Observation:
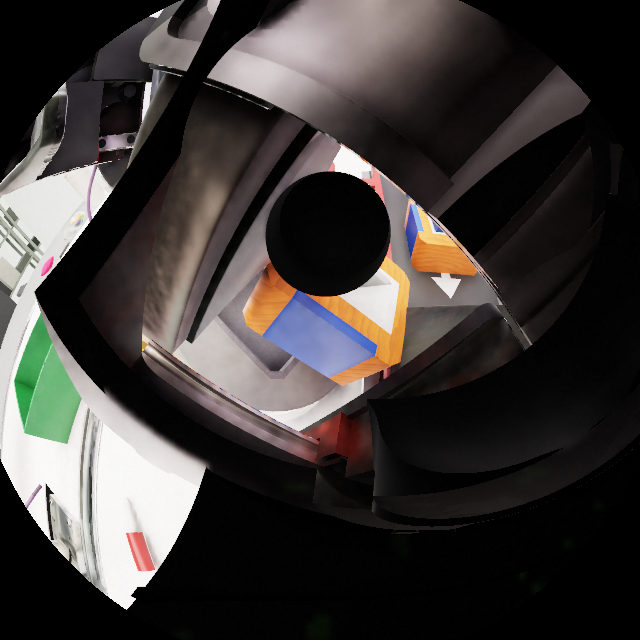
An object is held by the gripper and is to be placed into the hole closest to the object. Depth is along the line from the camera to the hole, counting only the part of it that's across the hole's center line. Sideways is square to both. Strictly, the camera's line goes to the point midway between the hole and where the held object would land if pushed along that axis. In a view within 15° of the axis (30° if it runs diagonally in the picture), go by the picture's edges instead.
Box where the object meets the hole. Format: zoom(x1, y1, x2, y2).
zoom(140, 230, 430, 520)
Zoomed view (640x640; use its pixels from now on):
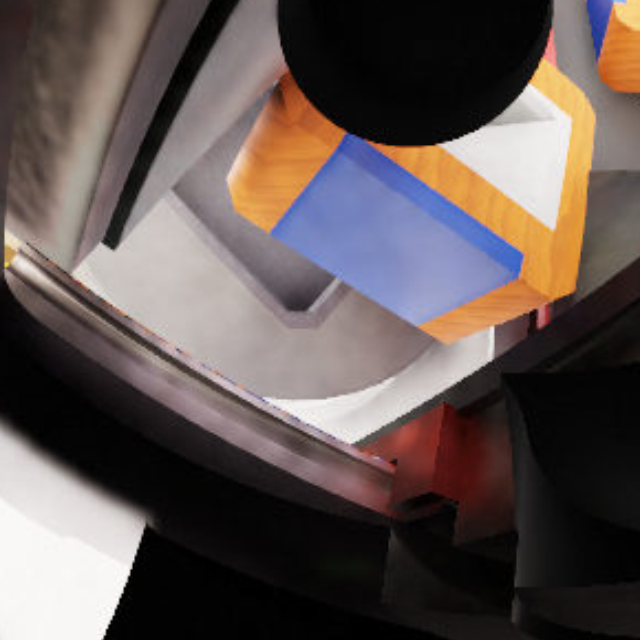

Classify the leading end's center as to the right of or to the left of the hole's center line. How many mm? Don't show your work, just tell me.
right, 21.1 mm

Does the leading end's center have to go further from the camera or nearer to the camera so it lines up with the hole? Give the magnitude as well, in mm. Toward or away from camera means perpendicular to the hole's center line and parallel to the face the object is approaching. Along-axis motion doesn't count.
further, 5.1 mm

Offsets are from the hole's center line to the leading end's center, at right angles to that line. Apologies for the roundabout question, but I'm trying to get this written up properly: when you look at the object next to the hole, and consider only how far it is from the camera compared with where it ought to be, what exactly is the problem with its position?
It's too close to the camera

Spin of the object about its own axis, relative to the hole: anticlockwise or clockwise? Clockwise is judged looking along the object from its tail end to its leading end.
anticlockwise

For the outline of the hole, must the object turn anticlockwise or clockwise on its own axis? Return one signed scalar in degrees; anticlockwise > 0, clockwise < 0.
-13.9

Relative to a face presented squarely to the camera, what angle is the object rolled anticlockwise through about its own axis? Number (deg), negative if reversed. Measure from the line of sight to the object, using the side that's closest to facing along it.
16.0

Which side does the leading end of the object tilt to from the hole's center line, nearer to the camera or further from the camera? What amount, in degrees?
further, 3.0°

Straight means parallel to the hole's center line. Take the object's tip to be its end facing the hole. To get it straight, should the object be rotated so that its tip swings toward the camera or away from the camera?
Toward the camera

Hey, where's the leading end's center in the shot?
(395,176)

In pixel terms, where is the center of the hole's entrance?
(289,170)

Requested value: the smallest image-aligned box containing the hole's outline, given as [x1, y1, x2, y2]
[132, 54, 419, 325]

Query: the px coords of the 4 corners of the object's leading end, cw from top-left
(339,32), (516,163), (463,355), (213,196)

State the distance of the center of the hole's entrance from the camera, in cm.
15.1 cm

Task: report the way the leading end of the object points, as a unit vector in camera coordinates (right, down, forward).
[-0.50, 0.43, 0.75]

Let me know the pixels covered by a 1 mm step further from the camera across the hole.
2.8

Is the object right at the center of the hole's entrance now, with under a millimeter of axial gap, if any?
no

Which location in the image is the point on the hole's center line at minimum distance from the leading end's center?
(339,105)

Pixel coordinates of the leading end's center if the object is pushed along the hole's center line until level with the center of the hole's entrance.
(336,231)
